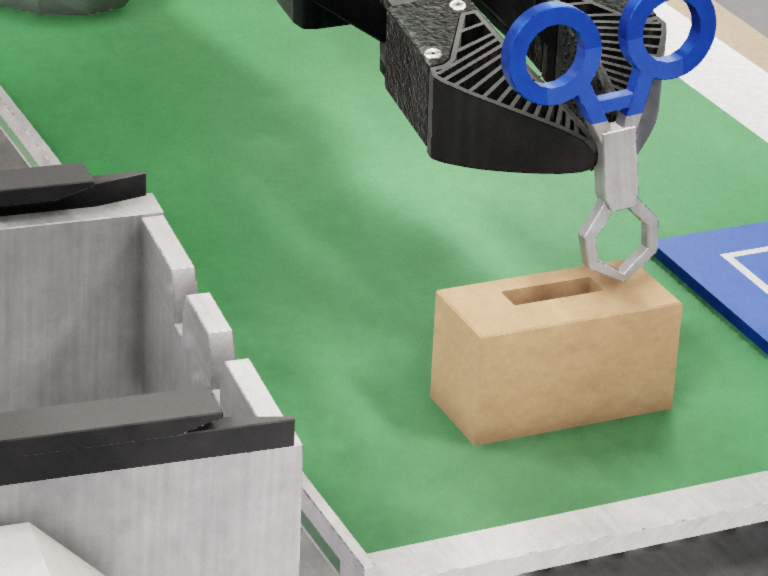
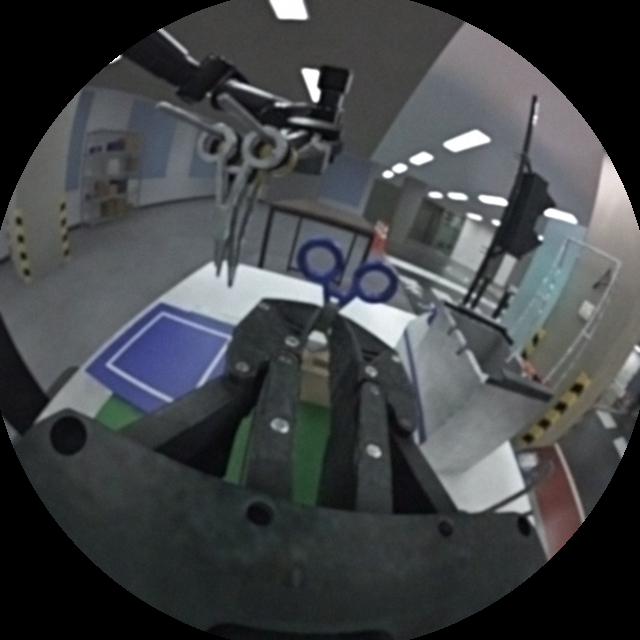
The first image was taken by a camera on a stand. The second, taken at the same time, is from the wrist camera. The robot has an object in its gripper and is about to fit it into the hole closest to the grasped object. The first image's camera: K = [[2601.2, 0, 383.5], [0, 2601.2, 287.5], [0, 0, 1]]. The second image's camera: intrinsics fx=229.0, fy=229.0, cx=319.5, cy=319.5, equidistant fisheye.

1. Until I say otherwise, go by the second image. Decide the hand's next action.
Swing the object's back end 6 degrees to the left and 4 degrees further from the camera, pivoting on its leading end. Shift the object 18.0 mm to the right and 4.4 mm nearer to the camera. Then push it straight in.
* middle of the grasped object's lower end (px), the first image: (621, 279)
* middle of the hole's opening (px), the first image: (552, 290)
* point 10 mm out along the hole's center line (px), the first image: (555, 258)
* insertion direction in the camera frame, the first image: [-0.04, 0.89, 0.45]
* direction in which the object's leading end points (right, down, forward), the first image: [0.08, 0.91, 0.41]
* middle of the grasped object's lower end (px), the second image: (310, 350)
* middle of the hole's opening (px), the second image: (330, 366)
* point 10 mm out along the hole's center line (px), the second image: (334, 356)
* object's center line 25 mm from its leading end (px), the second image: (322, 326)
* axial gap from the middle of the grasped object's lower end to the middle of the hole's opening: 3.7 mm
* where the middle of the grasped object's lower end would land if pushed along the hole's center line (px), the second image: (309, 354)
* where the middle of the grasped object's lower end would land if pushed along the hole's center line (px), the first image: (619, 291)

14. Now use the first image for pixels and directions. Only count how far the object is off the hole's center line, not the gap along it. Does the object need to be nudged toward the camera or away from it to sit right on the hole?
Toward it
